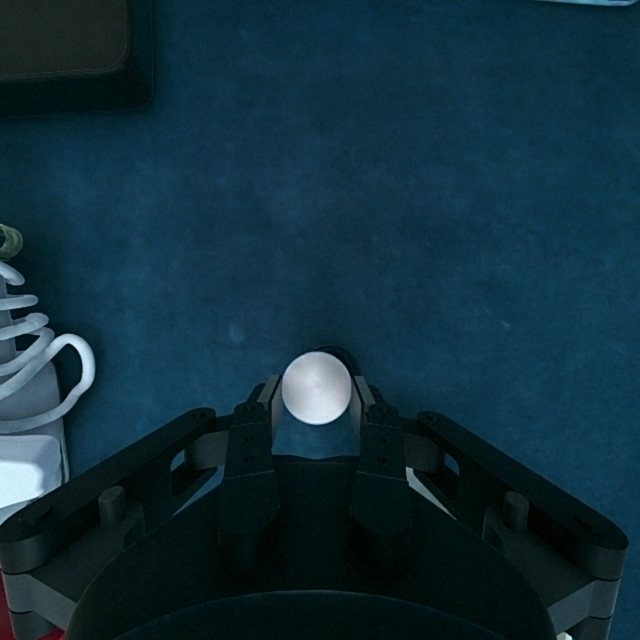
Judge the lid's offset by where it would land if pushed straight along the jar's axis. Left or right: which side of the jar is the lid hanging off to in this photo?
left

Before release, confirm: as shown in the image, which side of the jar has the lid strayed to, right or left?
Left

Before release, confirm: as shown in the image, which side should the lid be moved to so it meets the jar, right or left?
Right

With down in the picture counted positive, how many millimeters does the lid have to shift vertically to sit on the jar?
-3.0 mm

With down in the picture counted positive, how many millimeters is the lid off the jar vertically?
3.0 mm
